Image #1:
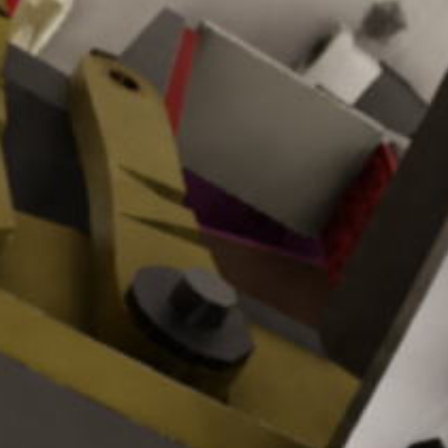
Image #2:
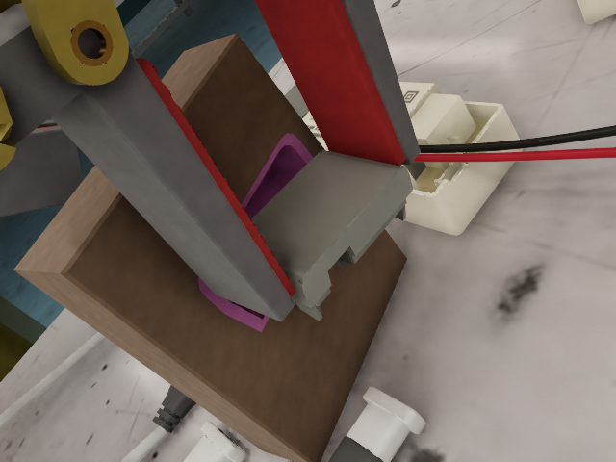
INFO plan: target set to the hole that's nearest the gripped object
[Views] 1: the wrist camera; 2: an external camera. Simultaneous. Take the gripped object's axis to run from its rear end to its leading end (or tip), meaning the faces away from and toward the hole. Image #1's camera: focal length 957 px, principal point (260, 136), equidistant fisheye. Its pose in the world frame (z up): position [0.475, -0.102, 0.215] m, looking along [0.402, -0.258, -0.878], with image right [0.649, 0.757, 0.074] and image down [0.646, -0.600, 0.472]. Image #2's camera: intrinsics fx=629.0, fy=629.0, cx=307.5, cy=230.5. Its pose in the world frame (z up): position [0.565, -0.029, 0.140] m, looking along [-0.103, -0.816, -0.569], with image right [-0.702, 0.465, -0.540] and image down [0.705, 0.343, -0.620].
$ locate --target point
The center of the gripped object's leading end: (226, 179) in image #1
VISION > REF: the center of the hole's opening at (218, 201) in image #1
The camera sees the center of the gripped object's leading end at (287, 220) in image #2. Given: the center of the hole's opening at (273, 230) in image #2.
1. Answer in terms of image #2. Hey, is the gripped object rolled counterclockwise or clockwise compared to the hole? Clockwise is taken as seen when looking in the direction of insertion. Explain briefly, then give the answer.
Across its leading end, its midline runs from (233, 275) to (334, 171)
Matched to the hole, that would run from (240, 284) to (330, 161)
So it's rolled about 10° clockwise
Answer: Clockwise
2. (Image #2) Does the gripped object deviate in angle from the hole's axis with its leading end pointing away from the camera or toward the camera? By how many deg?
Toward, 2 degrees
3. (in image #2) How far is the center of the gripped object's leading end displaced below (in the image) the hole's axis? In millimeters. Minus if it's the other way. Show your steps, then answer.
Leading end at (287, 220), hole at (273, 230)
Gap along the axis ≈ 6.7 mm
Pushed straight in, it lands at (268, 220)
Its miss has a component of 10.1 px up in the image
Scale that way ≈ 3.91 px/mm
Offset = 10.1 / 3.91 = 2.6 mm
Answer: -2.6
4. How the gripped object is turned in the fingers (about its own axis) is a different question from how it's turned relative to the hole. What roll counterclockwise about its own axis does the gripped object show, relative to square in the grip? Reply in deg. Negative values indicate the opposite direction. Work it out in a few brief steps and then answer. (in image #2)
Across its leading end, its midline runs from (233, 275) to (334, 171)
Square in the fingers, that would run from (235, 278) to (333, 168)
So it's rolled about 3° clockwise
Answer: -3
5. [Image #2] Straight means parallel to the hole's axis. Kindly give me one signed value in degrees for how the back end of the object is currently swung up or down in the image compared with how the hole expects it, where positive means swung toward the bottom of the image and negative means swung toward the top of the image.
+15°
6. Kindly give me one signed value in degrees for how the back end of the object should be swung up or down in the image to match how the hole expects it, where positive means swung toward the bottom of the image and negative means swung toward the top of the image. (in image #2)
-15°
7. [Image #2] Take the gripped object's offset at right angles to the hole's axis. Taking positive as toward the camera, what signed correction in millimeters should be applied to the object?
-1.4 mm
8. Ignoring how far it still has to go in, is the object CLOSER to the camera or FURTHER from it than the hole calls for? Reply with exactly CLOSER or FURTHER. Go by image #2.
CLOSER
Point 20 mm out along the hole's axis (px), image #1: (257, 117)
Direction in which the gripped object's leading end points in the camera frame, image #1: [-0.52, 0.83, 0.20]
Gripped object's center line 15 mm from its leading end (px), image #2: (333, 235)
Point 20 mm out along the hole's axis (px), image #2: (332, 229)
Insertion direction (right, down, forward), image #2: [-0.73, 0.01, 0.68]
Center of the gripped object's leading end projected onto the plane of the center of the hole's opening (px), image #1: (214, 207)
